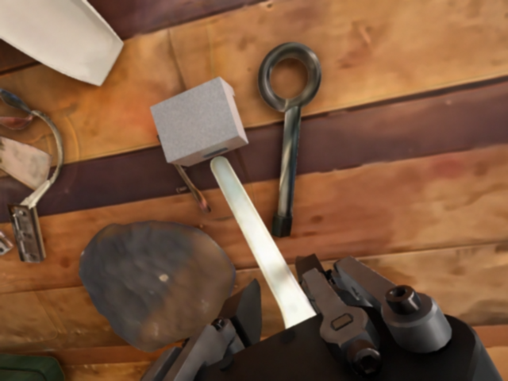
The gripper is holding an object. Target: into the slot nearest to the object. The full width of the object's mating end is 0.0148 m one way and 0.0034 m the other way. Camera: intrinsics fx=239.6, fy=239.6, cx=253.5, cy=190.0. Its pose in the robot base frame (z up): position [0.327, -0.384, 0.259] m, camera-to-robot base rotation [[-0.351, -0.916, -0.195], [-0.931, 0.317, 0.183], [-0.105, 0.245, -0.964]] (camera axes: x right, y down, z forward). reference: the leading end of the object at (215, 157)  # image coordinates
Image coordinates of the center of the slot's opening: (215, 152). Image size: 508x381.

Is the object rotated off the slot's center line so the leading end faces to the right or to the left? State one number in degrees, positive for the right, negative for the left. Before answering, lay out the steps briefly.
Leading end at (215, 157)
50 mm back along its center line: (246, 215)
If it were straight, that would be at (236, 220)
The difference has a component of 11.4 px to the right
At about 1.37 px/mm, that's 11.4 / 1.37 = 8.3 mm
Its rear end leans asin(8.3 / 50) = 10° that way, so its leading end points to the left
So: -10
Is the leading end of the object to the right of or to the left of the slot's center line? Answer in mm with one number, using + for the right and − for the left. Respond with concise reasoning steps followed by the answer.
Leading end at (215, 157), slot at (215, 152)
Gap along the axis ≈ 4.3 mm
Pushed straight in, it lands at (213, 152)
Its miss has a component of 0.9 px to the left
Scale that way ≈ 1.32 px/mm
Offset = 0.9 / 1.32 = 0.7 mm
So: -0.7
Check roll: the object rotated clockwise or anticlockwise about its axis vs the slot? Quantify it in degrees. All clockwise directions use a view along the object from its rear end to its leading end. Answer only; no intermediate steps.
Clockwise, 19°
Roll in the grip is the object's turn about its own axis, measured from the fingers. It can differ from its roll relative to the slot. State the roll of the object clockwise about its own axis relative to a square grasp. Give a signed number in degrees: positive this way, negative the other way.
16
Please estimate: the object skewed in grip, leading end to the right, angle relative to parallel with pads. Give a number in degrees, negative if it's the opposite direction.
-1
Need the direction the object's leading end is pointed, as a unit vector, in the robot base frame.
[0.91, 0.21, -0.35]
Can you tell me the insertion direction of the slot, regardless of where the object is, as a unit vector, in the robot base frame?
[0.97, 0.00, -0.24]
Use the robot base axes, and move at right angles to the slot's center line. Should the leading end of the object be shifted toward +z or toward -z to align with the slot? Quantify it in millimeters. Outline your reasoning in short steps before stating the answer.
Move to the right ≈ 0.6 mm, along [-0.07, -0.96, -0.28]
Move away from the viewer ≈ 2.3 mm, along [-0.23, 0.29, -0.93]
z: 0.6 × -0.28 + 2.3 × -0.93 = -2.3 mm
So: -z, 2.3 mm
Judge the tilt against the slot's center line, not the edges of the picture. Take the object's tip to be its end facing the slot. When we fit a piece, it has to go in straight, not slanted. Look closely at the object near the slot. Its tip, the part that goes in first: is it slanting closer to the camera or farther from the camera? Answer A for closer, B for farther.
B
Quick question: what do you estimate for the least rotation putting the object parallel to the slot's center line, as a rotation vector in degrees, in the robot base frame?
[-3, -7, -12]
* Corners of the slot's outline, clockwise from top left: (200, 156), (225, 147), (229, 149), (205, 158)
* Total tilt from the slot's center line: 14°
